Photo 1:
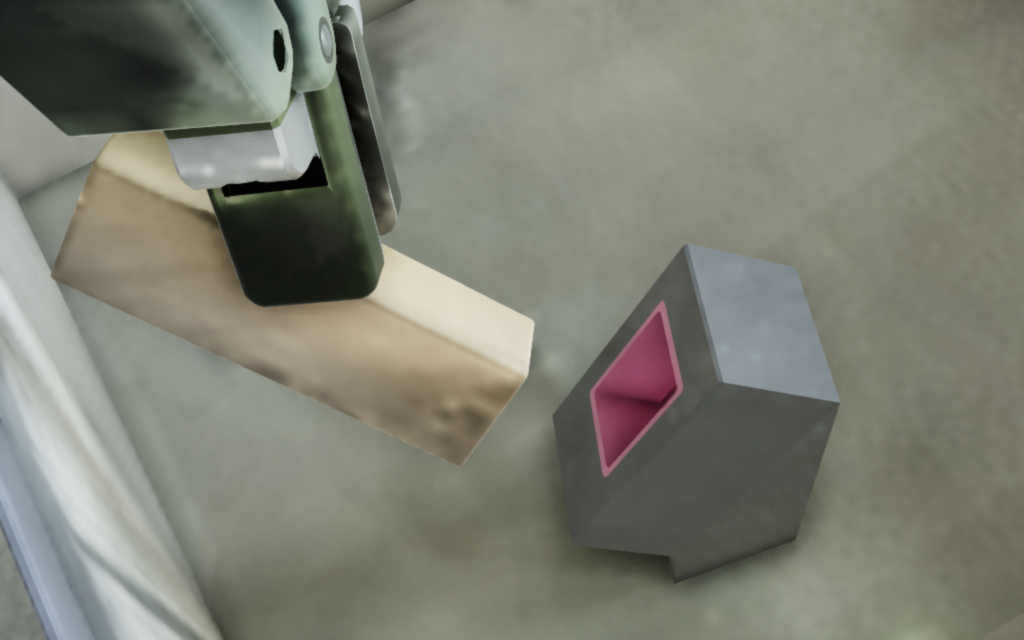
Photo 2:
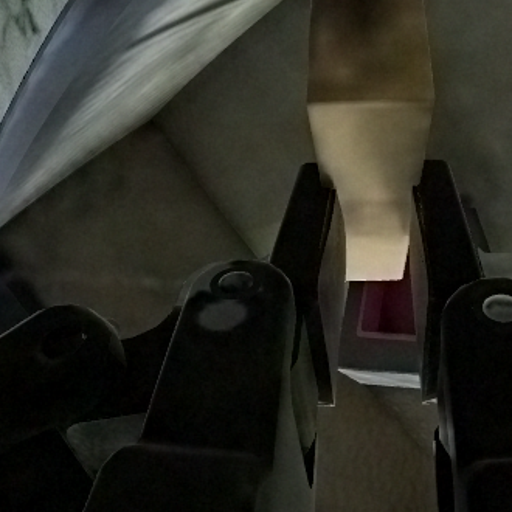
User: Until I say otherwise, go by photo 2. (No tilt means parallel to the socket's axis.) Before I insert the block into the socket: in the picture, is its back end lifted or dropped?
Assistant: Dropped

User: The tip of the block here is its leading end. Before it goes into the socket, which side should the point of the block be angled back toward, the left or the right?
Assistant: It should be angled back toward the right.

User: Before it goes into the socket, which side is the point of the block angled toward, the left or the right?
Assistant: It's angled toward the left.

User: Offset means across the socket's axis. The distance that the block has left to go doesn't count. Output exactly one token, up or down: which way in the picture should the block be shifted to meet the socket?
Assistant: down

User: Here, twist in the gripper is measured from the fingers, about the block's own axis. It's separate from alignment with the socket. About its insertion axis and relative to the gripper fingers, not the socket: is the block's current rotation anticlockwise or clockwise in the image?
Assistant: anticlockwise

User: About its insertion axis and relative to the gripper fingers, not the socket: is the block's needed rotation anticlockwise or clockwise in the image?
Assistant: clockwise

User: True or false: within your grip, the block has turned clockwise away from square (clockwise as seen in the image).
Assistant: False

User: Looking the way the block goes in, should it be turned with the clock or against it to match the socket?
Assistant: With it

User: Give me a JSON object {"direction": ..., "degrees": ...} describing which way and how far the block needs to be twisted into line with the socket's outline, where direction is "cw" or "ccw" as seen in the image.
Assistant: {"direction": "cw", "degrees": 9}
